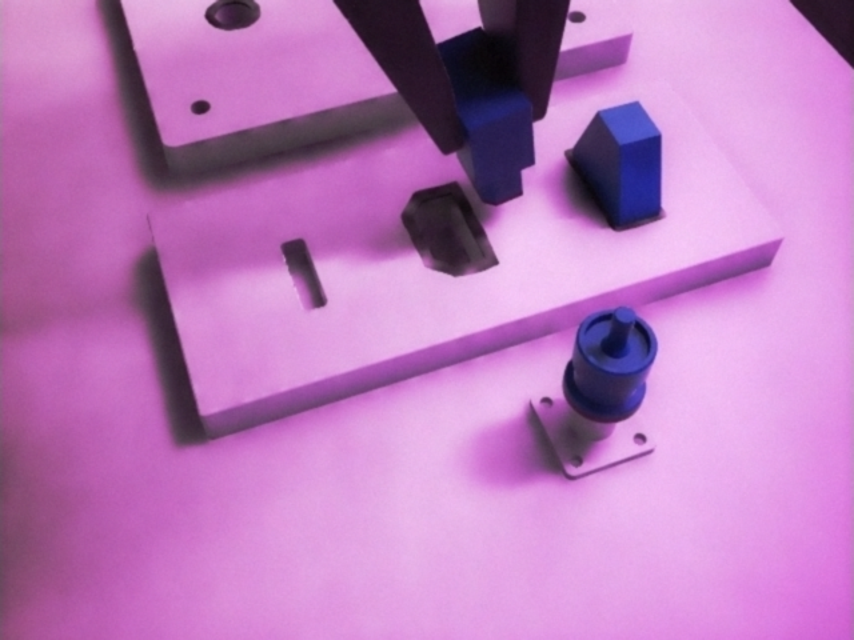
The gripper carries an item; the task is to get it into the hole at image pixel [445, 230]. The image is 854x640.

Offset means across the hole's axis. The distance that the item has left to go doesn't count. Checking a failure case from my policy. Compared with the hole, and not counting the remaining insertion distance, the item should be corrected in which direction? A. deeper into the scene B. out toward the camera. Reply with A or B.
B
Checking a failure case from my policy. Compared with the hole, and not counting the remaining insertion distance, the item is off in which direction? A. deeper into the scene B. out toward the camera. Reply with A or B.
A
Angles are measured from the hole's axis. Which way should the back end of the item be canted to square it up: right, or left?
It should be canted right.
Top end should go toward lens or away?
away
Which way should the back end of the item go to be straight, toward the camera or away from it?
Away from the camera, by 6°.
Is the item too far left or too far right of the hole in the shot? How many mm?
Right, 8 mm
